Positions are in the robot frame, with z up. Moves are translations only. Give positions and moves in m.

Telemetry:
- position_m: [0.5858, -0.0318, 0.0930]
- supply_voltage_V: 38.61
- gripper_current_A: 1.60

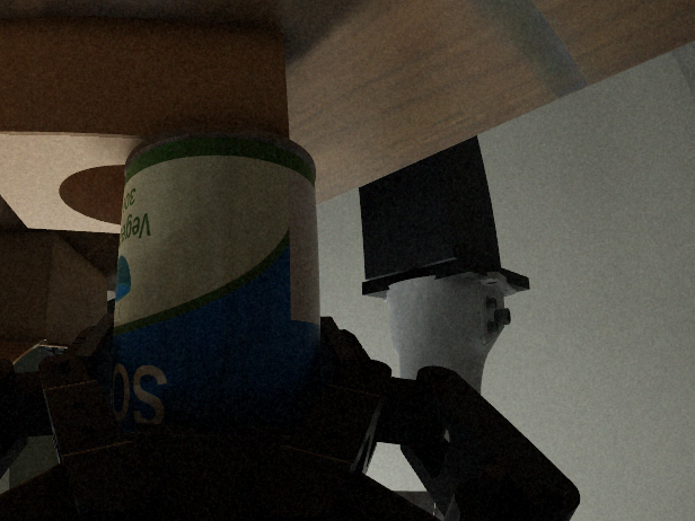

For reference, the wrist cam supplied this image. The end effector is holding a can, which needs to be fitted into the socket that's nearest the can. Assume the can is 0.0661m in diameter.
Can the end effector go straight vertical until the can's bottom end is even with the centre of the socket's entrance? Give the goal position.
[0.5858, -0.0318, 0.0923]

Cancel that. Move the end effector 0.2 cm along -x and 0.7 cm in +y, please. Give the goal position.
[0.5838, -0.0248, 0.0930]
